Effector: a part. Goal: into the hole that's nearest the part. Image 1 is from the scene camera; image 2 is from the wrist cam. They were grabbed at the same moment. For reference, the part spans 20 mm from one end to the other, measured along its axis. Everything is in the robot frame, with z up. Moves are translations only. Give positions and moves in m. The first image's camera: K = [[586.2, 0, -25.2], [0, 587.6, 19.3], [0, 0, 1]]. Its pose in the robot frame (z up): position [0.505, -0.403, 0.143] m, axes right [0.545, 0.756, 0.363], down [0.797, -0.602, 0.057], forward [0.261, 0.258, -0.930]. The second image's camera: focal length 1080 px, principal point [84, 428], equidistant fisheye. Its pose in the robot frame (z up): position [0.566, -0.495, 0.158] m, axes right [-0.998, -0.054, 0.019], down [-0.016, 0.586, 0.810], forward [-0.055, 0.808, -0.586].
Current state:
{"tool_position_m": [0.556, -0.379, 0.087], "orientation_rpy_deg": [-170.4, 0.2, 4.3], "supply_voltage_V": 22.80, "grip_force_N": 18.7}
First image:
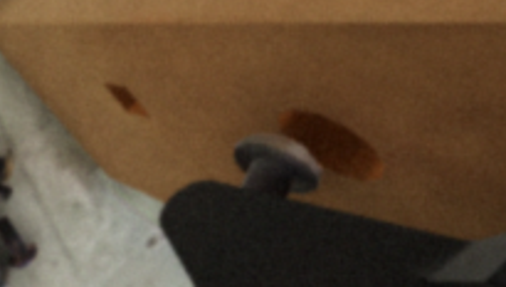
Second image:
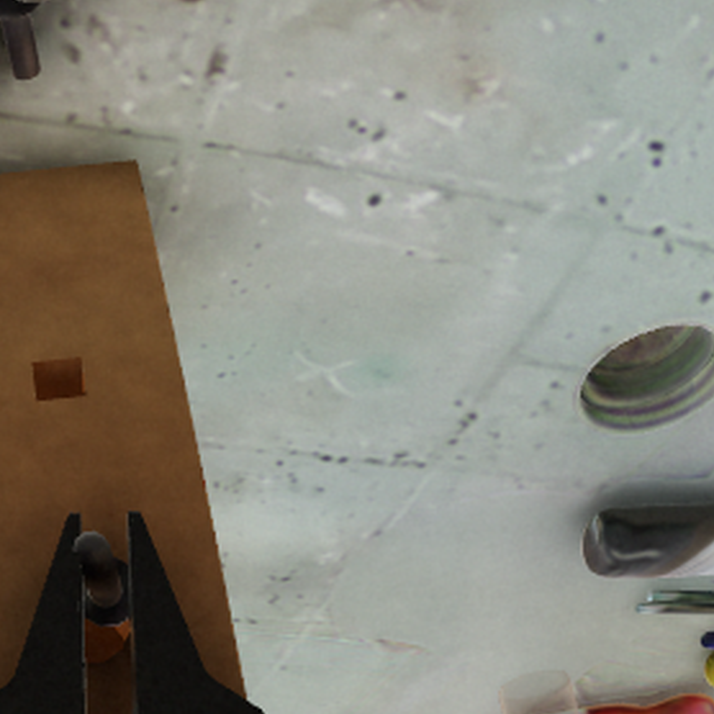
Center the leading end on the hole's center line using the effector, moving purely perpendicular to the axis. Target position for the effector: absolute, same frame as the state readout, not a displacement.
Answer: [0.559, -0.379, 0.089]
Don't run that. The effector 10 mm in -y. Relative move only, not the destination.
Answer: [0.000, -0.010, 0.000]
